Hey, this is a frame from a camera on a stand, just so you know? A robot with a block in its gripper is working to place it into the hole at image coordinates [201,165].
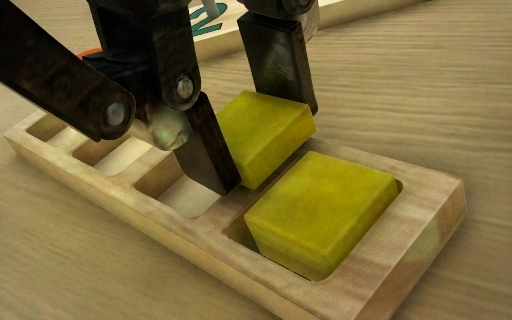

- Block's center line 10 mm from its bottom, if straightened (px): [244, 124]
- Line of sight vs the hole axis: 57°
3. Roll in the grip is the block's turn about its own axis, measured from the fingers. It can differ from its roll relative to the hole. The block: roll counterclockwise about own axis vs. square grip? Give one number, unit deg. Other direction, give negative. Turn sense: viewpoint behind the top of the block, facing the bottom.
0
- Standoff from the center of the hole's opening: 2.9 mm
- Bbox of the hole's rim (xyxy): [129, 122, 276, 220]
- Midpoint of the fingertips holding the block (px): [253, 146]
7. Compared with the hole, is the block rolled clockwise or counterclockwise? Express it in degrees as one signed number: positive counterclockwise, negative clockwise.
-1
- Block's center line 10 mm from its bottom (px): [244, 124]
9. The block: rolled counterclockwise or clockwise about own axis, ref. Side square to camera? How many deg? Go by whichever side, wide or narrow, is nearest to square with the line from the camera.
Counterclockwise, 32°
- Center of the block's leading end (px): [254, 148]
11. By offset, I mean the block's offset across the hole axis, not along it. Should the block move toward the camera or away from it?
away
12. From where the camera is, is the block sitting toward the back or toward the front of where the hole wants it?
front
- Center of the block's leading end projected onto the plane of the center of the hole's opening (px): [257, 154]
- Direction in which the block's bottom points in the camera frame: [0.32, 0.75, 0.58]
